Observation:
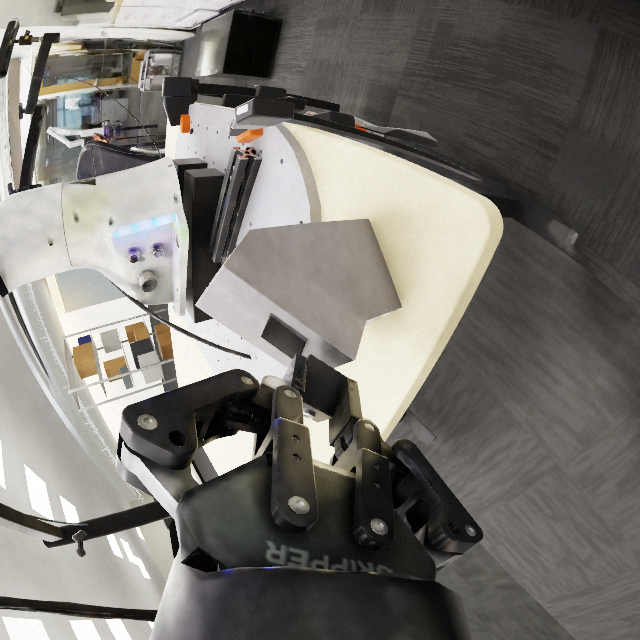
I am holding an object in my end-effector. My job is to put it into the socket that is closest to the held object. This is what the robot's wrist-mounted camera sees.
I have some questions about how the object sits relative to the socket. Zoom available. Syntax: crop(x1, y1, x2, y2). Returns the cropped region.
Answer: crop(210, 250, 430, 470)
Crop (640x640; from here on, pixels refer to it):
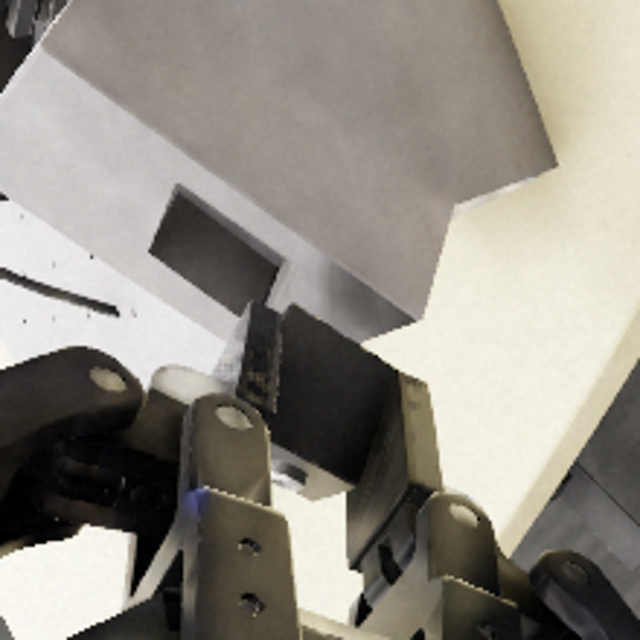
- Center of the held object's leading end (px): (325, 352)
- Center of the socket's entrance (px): (219, 262)
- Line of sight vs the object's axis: 68°
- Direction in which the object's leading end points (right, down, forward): [0.32, -0.80, 0.50]
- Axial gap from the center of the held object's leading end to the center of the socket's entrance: 10.2 mm
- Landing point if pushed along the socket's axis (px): (340, 310)
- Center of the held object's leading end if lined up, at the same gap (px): (201, 303)
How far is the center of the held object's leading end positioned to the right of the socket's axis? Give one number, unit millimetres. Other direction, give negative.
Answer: 26.0
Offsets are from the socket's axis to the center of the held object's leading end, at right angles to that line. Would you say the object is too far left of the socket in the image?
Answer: No
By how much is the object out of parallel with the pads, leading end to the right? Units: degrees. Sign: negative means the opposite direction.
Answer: 1
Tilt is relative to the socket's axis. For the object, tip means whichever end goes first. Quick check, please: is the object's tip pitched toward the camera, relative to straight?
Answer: Yes
